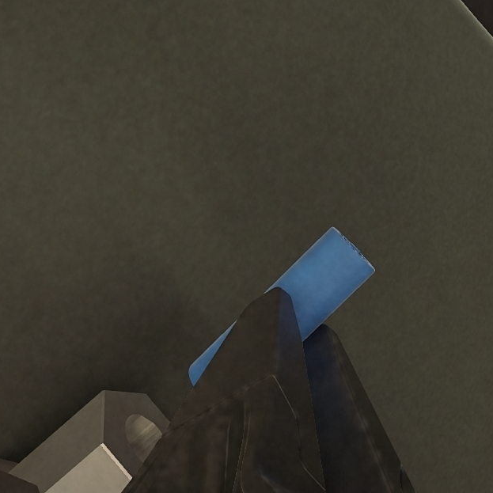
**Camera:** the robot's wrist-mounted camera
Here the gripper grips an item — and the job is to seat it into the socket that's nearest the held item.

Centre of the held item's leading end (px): (207, 391)
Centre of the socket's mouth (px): (148, 441)
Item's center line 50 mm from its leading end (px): (352, 249)
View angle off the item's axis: 67 degrees
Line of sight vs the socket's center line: 61 degrees
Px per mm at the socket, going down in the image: 3.8
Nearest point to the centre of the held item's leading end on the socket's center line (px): (218, 381)
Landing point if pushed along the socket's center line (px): (132, 455)
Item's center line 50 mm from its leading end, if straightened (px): (361, 258)
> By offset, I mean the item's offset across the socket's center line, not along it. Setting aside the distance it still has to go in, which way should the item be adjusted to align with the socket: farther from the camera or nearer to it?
Farther
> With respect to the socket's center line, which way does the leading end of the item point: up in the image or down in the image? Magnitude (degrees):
Down, 4 degrees
